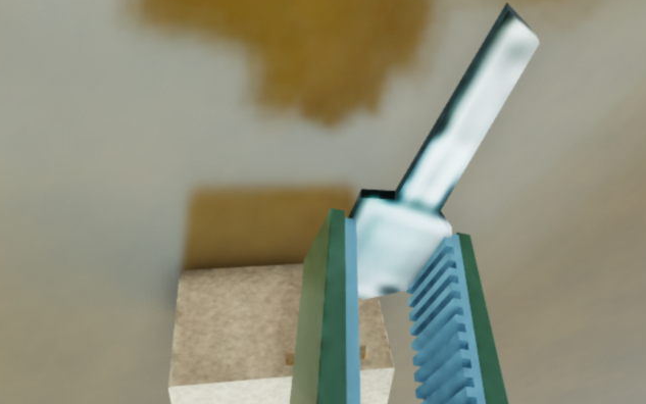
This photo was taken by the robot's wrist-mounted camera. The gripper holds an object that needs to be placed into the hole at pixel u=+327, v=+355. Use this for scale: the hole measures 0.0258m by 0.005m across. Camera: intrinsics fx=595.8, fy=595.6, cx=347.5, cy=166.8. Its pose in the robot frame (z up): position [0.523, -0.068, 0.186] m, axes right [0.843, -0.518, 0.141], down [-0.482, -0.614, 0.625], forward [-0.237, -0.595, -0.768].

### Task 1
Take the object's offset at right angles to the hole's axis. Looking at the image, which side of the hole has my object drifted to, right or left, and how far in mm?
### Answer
Right, 6.8 mm

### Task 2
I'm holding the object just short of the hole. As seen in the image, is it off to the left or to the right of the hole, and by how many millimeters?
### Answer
To the right, 6.8 mm

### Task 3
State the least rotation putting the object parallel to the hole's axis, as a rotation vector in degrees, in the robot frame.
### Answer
[-6, 4, 13]

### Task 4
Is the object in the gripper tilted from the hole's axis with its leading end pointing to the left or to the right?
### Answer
left

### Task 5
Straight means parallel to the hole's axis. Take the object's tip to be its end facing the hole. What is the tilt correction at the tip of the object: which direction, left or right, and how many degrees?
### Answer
Right, 14°

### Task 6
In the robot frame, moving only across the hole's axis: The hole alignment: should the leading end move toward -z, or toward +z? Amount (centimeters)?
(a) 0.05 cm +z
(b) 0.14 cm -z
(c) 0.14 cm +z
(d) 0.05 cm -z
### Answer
b

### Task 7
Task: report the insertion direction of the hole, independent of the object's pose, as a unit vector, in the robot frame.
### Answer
[-0.59, -0.81, 0.00]

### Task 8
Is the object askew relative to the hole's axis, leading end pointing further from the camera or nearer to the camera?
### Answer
further

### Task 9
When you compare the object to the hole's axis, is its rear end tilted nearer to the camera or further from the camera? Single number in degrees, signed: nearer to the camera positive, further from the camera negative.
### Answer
+4

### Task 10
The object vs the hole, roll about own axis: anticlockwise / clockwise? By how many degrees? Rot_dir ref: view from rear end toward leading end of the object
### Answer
clockwise, 12°

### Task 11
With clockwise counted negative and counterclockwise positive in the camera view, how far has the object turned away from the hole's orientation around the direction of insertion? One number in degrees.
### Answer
-12°

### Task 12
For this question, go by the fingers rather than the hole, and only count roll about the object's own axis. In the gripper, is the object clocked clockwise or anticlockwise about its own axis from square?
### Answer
clockwise

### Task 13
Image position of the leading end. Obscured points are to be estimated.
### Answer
[357, 293]

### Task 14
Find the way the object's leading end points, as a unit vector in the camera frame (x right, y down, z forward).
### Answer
[-0.31, 0.68, 0.66]

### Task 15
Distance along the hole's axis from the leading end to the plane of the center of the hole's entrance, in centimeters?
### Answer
3.06 cm

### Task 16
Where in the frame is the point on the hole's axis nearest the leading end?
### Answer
[332, 291]

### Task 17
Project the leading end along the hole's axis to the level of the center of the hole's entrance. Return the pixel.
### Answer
[349, 357]

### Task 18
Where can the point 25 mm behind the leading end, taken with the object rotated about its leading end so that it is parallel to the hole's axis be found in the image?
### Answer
[365, 229]
